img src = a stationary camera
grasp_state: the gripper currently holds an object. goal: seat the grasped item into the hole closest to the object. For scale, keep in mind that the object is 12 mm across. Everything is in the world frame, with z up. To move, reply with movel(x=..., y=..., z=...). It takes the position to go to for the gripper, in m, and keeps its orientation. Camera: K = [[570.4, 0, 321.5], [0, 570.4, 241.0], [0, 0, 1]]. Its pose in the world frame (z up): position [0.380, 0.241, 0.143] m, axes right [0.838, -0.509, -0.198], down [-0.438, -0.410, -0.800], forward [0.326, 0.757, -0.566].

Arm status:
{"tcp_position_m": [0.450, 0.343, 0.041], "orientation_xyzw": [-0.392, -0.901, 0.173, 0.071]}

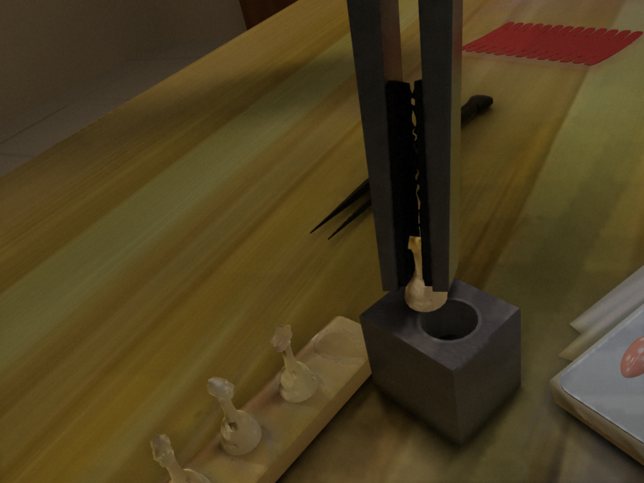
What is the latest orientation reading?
[-0.392, -0.901, 0.173, 0.071]
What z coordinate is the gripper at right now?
0.041 m
